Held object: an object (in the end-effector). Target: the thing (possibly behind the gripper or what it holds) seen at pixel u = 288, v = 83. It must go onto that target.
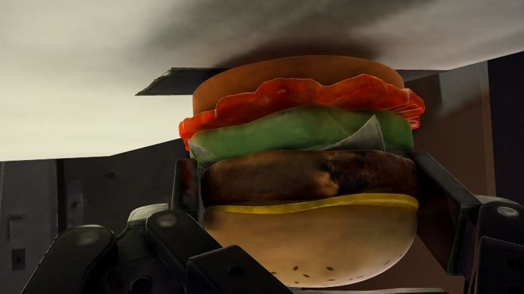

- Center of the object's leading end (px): (290, 90)
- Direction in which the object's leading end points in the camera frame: [-0.04, -0.97, 0.24]
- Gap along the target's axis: 6.9 mm
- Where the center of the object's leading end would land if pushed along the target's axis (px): (289, 70)
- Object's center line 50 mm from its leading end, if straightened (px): (303, 237)
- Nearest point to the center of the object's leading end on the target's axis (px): (290, 100)

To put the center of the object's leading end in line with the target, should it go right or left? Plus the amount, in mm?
Left, 0.5 mm

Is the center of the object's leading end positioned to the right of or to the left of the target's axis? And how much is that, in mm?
Right, 0.5 mm

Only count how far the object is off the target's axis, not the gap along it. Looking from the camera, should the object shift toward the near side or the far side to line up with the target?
Far side

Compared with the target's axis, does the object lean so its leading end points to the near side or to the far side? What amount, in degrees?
Far side, 8°

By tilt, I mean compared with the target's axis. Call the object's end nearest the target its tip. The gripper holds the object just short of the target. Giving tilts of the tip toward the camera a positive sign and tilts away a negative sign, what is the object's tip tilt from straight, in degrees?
-8°
